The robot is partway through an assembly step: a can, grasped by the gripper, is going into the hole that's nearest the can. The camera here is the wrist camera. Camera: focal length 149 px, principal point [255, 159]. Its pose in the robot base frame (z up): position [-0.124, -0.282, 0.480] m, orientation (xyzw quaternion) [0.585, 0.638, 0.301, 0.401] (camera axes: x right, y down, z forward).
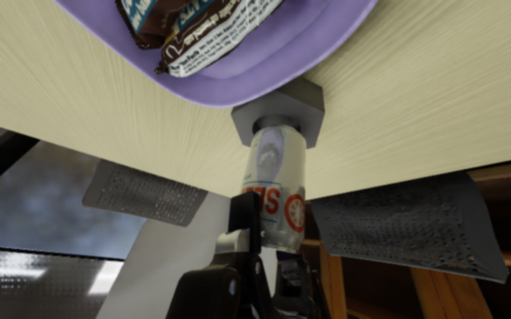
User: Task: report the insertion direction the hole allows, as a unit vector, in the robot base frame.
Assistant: [0.00, 0.00, -1.00]
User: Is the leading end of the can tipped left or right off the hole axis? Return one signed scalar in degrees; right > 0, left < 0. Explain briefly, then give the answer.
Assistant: Leading end at [279, 138]
50 mm back along its center line: [273, 180]
If it were straight, that would be at [274, 180]
The difference has a component of 1.3 px left
At about 1.07 px/mm, that's 1.3 / 1.07 = 1.2 mm
Its back end leans asin(1.2 / 50) = 1° that way, so its leading end points right
So: 1
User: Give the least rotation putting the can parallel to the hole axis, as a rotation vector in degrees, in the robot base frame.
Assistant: [-1, -1, 0]
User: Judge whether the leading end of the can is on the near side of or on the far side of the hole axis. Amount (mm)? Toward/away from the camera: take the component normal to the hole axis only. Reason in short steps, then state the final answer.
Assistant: Leading end at [279, 138], hole at [275, 132]
Gap along the axis ≈ 16.0 mm
Pushed straight in, it lands at [280, 128]
Its miss has a component of 4.6 px to the near side
Scale that way ≈ 0.57 px/mm
Offset = 4.6 / 0.57 = 8.1 mm
So: Near side, 8.1 mm
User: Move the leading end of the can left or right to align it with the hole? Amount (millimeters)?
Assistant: Left, 4.7 mm
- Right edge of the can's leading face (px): [300, 141]
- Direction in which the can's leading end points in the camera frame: [0.18, -0.86, 0.48]
